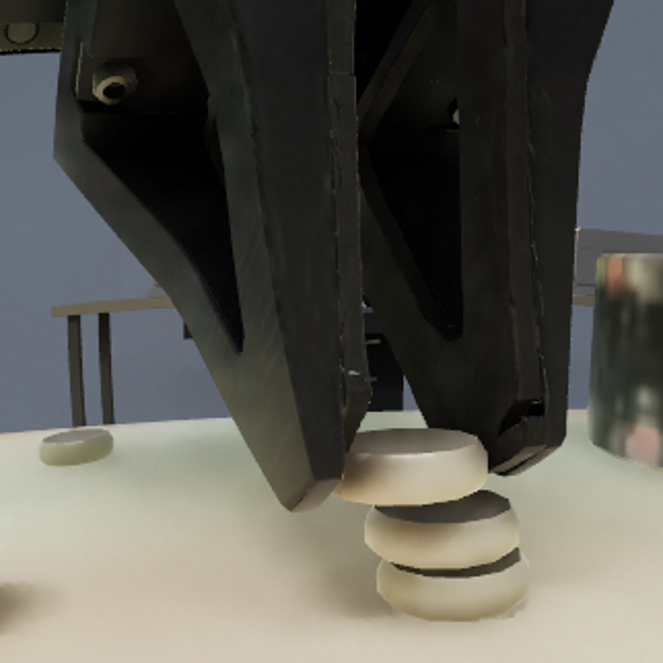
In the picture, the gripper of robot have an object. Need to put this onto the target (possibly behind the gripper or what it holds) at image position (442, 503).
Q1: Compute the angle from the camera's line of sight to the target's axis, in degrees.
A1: 74 degrees
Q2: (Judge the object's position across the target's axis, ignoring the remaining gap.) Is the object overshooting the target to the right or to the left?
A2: left
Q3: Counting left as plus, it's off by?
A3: 3.7 mm
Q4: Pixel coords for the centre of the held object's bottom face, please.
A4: [405, 485]
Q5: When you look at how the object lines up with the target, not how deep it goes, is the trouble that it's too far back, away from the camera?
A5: No
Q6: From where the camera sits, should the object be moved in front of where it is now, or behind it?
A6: behind
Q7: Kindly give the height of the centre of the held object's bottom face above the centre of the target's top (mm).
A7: 2.9 mm
